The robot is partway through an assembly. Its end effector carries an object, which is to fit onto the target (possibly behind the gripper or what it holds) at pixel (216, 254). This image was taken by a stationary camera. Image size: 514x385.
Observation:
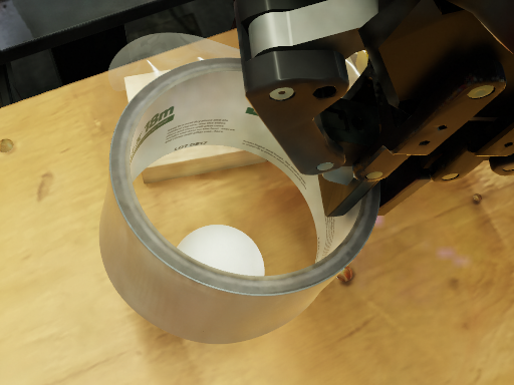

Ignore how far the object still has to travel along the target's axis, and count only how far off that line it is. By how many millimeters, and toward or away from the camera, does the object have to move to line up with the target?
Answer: 5 mm toward the camera.

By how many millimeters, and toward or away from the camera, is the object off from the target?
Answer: 5 mm away from the camera.

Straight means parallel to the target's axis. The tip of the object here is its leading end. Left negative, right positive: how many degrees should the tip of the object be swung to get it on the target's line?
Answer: 11.8°

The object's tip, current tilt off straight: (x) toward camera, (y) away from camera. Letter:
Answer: x

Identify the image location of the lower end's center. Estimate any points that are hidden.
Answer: [218, 229]

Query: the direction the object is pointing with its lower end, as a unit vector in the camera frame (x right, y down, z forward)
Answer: [-0.24, 0.49, 0.84]

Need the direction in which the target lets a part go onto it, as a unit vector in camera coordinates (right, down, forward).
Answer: [-0.04, 0.46, 0.89]

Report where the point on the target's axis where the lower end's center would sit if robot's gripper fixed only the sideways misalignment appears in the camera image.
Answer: [216, 239]

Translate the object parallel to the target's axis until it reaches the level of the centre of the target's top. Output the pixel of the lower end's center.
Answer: [218, 243]

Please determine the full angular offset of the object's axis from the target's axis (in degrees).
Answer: 12.1
